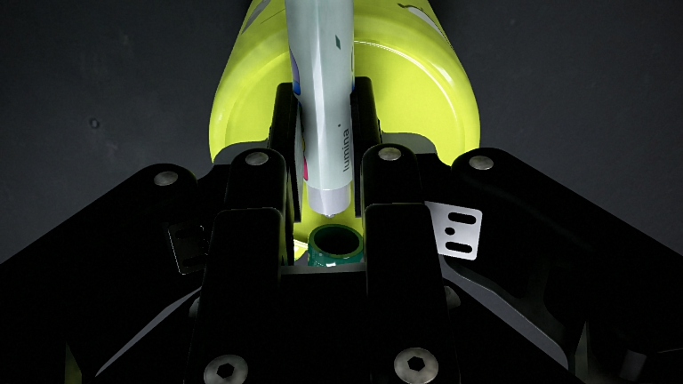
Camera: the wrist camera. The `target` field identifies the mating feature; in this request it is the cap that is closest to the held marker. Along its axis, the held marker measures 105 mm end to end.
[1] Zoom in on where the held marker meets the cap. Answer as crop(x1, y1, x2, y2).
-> crop(220, 60, 440, 280)
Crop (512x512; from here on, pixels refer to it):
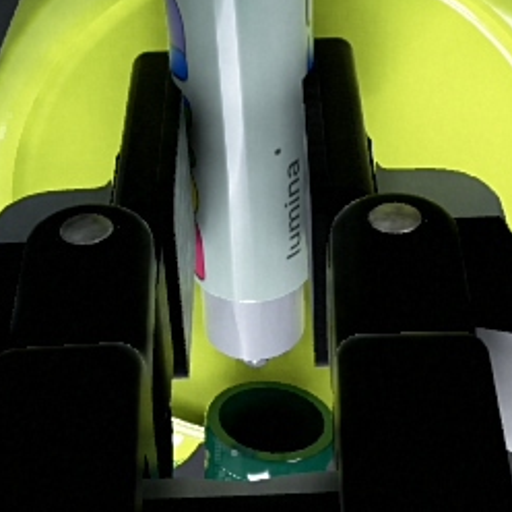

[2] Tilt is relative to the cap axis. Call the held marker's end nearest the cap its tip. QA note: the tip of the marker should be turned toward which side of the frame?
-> Left

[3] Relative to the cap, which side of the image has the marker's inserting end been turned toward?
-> Right

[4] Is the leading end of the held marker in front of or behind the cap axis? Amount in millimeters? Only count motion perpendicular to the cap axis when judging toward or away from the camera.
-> 2.7 mm behind

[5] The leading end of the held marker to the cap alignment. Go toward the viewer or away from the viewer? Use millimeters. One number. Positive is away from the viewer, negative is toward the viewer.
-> -2.7

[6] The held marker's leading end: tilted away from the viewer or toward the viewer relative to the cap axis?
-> away

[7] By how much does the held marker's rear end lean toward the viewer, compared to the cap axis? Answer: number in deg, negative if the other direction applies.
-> 11.9
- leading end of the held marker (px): (256, 362)
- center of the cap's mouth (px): (271, 419)
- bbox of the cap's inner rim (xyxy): [218, 387, 324, 452]
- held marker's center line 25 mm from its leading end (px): (248, 224)
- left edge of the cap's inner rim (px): (218, 412)
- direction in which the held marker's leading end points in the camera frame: [0.02, 0.72, 0.69]
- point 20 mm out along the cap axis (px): (287, 298)
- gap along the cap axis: 7.3 mm
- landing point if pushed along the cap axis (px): (250, 404)
